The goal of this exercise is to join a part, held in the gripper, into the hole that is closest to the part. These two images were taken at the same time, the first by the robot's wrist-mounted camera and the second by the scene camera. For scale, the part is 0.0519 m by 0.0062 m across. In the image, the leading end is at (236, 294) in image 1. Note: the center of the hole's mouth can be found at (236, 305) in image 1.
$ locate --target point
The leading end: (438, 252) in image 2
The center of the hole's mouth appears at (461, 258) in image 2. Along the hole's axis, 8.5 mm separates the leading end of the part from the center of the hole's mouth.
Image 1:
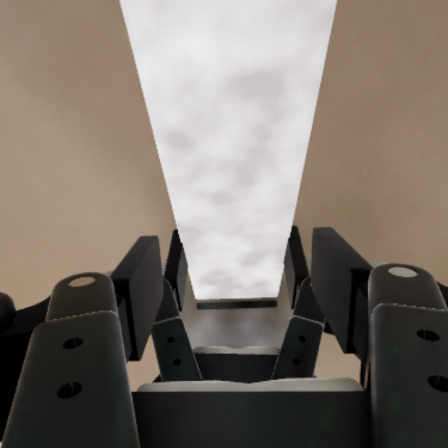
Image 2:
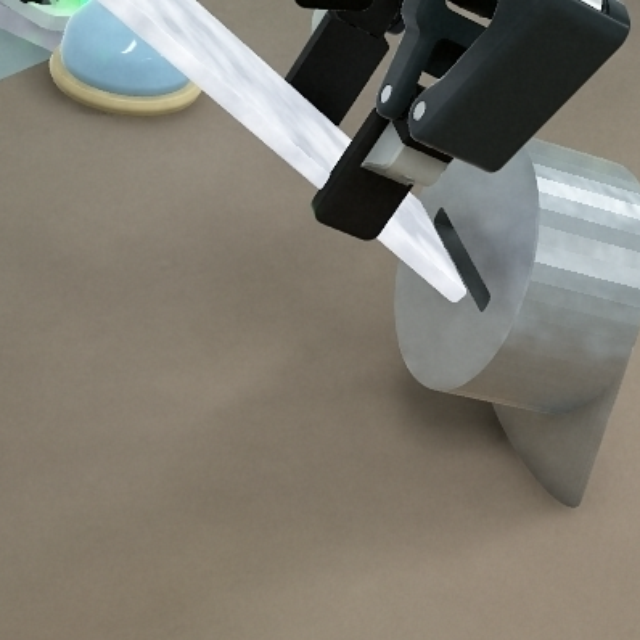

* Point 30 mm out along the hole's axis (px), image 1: (235, 267)
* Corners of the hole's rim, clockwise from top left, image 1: (196, 302), (277, 300), (278, 307), (195, 310)

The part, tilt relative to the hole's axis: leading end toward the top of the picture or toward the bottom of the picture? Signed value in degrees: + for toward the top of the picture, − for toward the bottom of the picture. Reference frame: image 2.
-21
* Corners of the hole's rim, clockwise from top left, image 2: (441, 204), (491, 297), (481, 314), (432, 221)
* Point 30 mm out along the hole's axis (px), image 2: (379, 237)

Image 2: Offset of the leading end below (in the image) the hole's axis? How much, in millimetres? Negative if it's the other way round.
0.2
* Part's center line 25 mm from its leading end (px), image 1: (235, 276)
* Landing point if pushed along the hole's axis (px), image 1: (236, 304)
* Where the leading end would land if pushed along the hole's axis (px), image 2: (460, 258)

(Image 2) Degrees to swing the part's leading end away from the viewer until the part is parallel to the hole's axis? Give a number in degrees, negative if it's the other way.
-12

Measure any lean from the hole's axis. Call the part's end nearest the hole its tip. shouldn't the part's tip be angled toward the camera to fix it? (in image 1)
yes

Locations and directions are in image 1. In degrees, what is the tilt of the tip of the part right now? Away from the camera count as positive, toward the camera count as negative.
+24°
